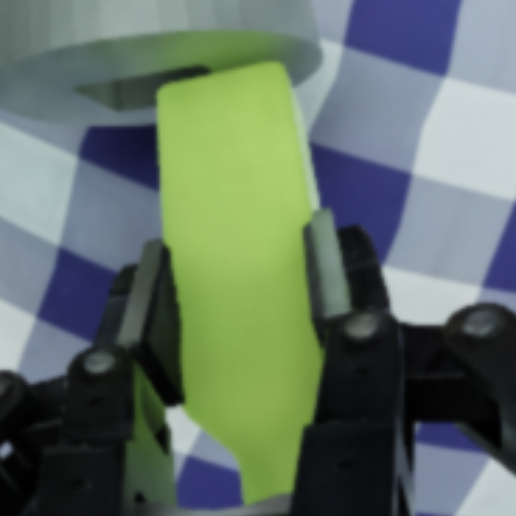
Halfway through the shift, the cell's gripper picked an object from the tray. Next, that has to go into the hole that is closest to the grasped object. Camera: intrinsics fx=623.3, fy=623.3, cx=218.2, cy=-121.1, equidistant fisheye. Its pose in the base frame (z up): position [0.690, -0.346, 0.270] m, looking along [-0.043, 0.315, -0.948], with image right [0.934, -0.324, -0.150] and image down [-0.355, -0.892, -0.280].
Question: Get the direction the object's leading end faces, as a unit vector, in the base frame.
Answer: [0.12, 0.85, -0.51]
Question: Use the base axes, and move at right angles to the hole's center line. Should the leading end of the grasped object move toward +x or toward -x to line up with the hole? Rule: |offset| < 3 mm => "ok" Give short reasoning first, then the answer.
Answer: Move to the right ≈ -20.0 mm, along [0.96, -0.19, -0.19]
Move away from the viewer ≈ -1.5 mm, along [-0.23, -0.22, -0.95]
x: -20.0 × 0.96 + -1.5 × -0.23 = -18.9 mm
=> -x
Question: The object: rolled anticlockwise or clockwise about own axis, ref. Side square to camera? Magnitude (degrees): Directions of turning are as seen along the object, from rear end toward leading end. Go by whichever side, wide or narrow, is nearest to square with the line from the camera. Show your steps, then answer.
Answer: Across its leading end, its midline runs from (174, 109) to (291, 84)
Square to the camera, that would run from (172, 104) to (292, 89)
So it's rolled about 11° anticlockwise
=> Anticlockwise, 11 degrees
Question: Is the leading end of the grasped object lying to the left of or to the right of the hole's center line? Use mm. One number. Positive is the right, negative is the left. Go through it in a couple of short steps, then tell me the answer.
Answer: Leading end at (232, 97), hole at (155, 91)
Gap along the axis ≈ 4.1 mm
Pushed straight in, it lands at (229, 83)
Its miss has a component of 74.5 px to the right
Scale that way ≈ 3.73 px/mm
Offset = 74.5 / 3.73 = 20.0 mm
=> 20.0
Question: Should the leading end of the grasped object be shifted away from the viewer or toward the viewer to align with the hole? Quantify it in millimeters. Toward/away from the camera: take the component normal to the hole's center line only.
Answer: Hard to tell from this view: somewhere between 10.0 mm toward and 3.0 mm away. I'd look again from closer, or from another side.
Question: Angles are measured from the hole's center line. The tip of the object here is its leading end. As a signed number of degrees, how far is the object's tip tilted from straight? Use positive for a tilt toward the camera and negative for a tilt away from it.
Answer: -15°
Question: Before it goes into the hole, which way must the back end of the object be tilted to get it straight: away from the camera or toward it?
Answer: The back end must be tilted 15° away from the camera.
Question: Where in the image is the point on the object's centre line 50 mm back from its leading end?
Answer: (254, 278)
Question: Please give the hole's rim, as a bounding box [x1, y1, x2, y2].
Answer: [68, 63, 232, 112]
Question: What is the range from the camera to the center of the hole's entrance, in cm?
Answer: 17.0 cm
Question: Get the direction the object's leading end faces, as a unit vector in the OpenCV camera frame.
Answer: [-0.09, -0.66, 0.75]
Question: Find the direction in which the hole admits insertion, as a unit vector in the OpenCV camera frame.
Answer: [-0.15, -0.83, 0.54]
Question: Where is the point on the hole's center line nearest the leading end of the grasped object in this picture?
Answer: (157, 106)
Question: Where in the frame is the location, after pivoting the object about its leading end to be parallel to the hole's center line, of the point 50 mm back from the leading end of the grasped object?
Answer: (262, 280)
